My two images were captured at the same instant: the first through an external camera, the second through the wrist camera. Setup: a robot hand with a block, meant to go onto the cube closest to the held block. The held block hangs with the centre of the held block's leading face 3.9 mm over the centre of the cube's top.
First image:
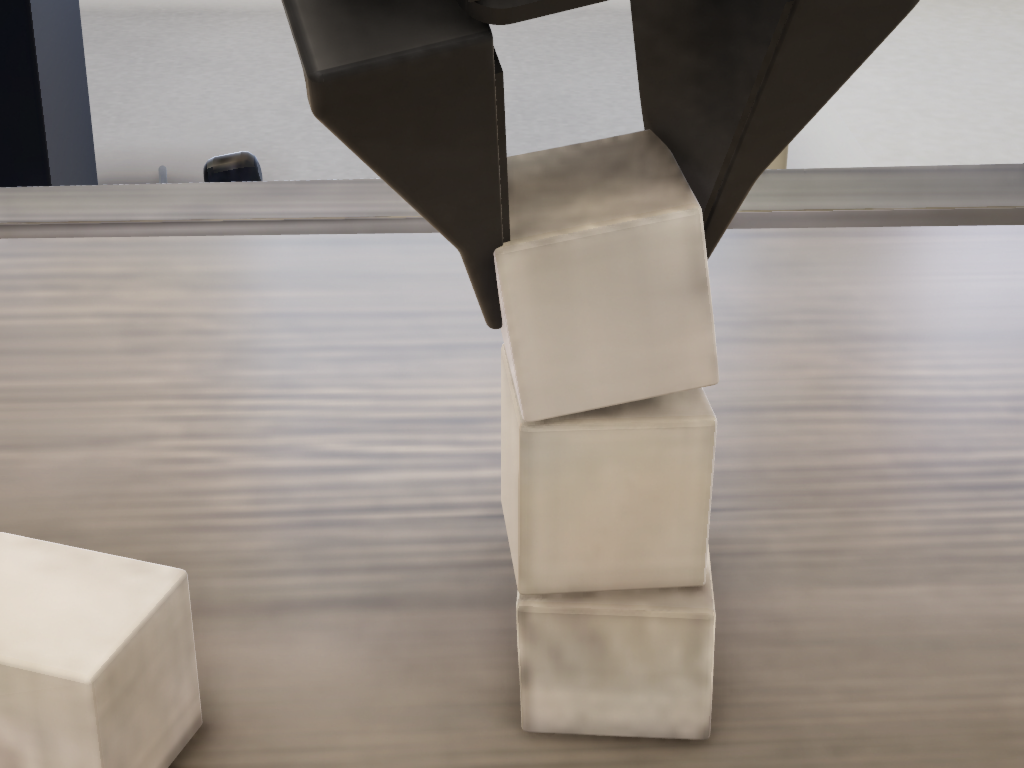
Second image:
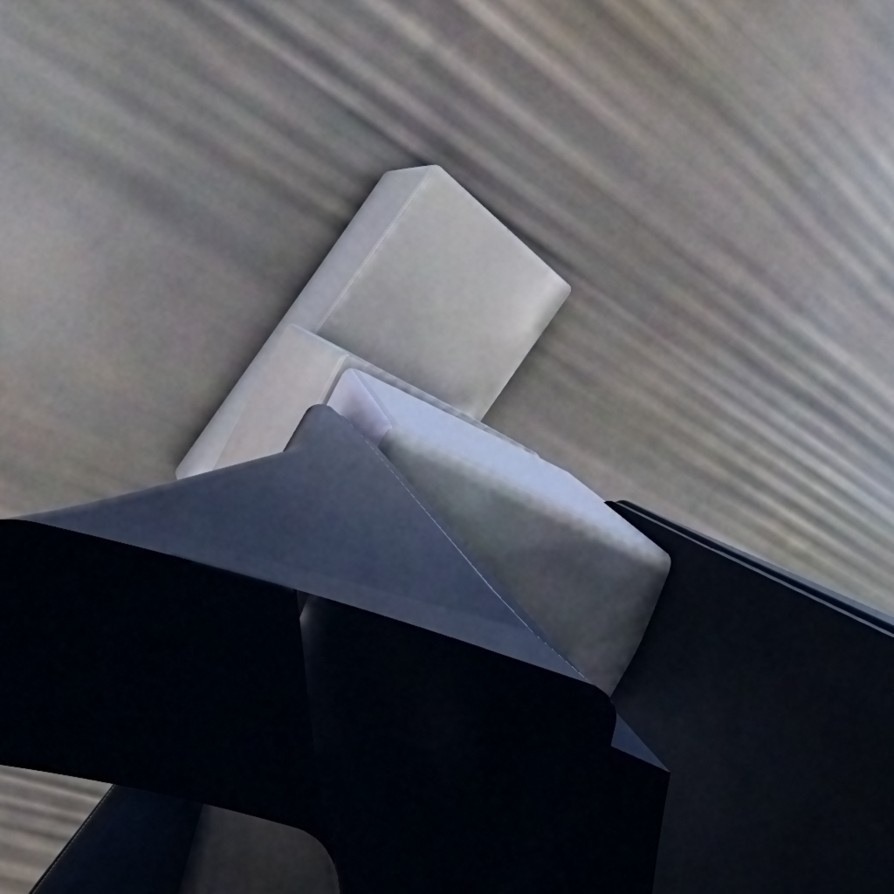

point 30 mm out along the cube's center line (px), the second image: [509, 637]

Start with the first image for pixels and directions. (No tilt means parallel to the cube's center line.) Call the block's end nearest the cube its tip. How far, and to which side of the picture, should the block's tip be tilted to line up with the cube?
9° to the left
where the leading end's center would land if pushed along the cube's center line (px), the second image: [392, 525]

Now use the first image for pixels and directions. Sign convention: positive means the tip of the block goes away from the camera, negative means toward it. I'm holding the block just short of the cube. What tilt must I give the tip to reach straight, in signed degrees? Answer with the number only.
-5

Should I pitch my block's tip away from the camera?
No.
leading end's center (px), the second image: [404, 536]
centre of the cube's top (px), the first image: [605, 376]
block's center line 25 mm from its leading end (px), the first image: [585, 206]
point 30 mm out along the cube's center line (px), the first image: [612, 191]

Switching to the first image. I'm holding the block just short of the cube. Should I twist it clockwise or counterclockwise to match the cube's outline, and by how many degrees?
Clockwise, 2 degrees.

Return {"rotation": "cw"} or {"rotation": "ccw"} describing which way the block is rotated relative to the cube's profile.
{"rotation": "ccw"}
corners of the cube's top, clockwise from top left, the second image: [347, 351], [551, 459], [437, 668], [221, 591]
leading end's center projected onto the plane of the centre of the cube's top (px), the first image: [605, 378]
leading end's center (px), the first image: [606, 355]

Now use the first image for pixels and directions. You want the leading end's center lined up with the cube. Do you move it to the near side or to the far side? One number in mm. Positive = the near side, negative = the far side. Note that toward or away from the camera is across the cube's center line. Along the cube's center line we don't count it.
-0.5
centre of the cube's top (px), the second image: [395, 521]
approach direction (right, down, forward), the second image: [-0.38, -0.25, 0.89]

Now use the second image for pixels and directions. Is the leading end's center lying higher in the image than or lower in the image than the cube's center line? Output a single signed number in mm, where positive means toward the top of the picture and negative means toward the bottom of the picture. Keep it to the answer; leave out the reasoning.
-0.4

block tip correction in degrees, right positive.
-10
